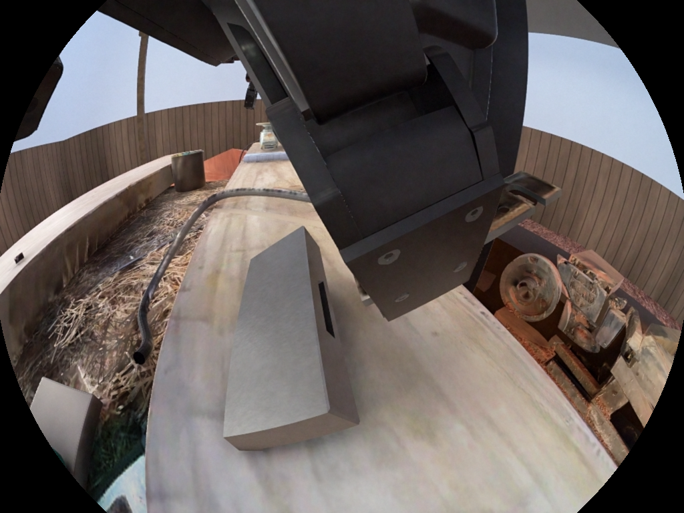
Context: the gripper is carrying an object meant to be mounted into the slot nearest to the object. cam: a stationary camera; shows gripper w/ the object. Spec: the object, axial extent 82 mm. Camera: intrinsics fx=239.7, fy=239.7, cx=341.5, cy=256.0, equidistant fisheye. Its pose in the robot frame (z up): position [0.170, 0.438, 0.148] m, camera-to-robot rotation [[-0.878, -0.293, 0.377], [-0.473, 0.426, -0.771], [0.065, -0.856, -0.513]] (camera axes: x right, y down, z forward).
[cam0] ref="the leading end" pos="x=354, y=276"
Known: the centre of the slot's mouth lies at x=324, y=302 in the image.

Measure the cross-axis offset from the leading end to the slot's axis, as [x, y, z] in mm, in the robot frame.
[-1.9, 0.4, -2.0]
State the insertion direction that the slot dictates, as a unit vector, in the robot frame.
[0.66, 0.52, -0.54]
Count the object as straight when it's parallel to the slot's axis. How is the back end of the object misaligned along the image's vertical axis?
Tilted down
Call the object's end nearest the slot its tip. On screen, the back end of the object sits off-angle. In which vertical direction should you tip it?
Up
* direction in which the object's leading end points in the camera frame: [-0.88, 0.45, 0.12]
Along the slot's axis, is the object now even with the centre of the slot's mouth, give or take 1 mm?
no
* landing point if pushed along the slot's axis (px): x=320, y=295
